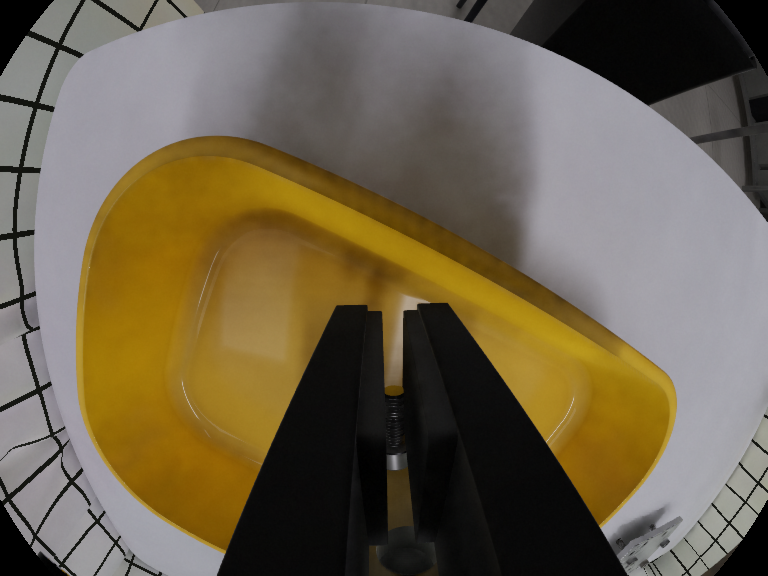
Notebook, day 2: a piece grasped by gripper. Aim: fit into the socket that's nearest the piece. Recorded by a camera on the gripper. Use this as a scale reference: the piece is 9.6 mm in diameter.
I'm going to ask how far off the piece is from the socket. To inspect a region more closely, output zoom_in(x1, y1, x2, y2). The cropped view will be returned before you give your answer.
zoom_in(240, 286, 530, 576)
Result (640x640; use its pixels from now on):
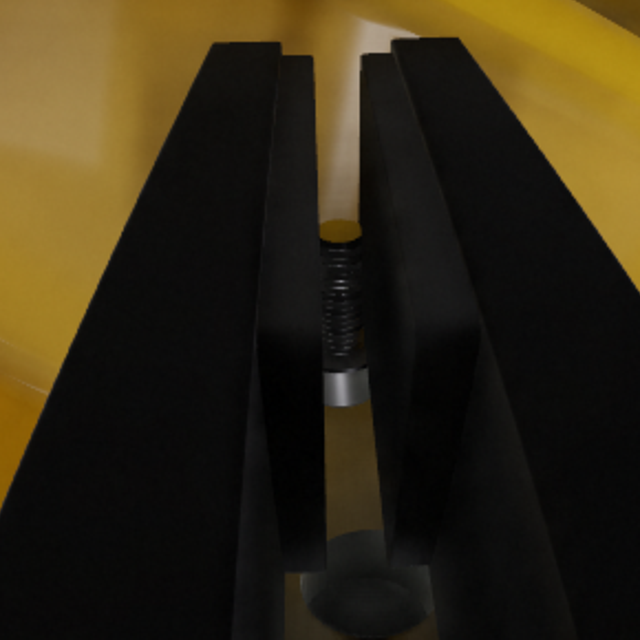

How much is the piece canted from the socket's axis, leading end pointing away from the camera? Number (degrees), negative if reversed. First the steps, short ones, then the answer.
If it were straight, the piece would be seen about 47° from end-on
It's seen about 47° from end-on
Its rear end leans 47 - 47 = 0°
So: 0

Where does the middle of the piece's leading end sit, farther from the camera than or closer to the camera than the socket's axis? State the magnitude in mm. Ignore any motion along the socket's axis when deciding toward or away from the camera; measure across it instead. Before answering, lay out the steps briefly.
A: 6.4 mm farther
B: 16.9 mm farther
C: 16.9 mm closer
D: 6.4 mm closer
Leading end at (339, 381), socket at (371, 581)
Gap along the axis ≈ 17.5 mm
Pushed straight in, it lands at (336, 473)
Its miss has a component of 106.0 px farther from the camera
Scale that way ≈ 6.26 px/mm
Offset = 106.0 / 6.26 = 16.9 mm
So: B

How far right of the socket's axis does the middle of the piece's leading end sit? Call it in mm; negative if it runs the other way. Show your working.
Leading end at (339, 381), socket at (371, 581)
Gap along the axis ≈ 17.5 mm
Pushed straight in, it lands at (336, 473)
Its miss has a component of 42.6 px left
Scale that way ≈ 8.41 px/mm
Offset = 42.6 / 8.41 = 5.1 mm
So: -5.1

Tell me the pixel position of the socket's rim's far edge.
(373, 529)

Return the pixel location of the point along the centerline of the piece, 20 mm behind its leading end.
(339, 237)

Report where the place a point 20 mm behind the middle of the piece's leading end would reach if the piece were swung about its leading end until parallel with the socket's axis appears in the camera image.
(344, 237)

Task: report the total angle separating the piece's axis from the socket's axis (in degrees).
1 deg
